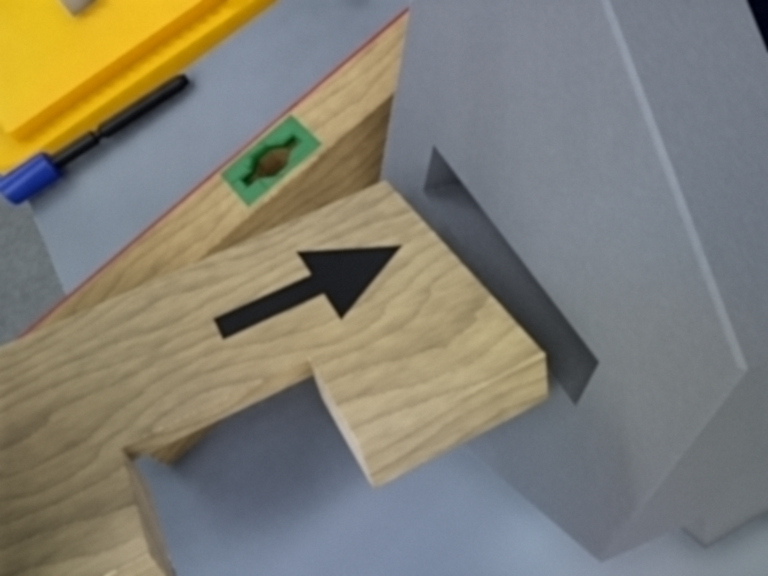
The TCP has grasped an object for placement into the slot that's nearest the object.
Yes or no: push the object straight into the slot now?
No. Tilt the object's rear end 11 deg toward the top of the picture and 10 deg to the near side, pivoting on its leading end. Roll it 11 deg clockwise, as seen from its rear end. Then slide it straight in.
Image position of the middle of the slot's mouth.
(498, 264)
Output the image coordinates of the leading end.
(458, 276)
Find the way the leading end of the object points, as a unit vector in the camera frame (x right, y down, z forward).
[0.89, -0.41, 0.21]
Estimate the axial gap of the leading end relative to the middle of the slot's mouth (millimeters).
11 mm
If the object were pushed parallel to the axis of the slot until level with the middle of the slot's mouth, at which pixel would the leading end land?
(499, 266)
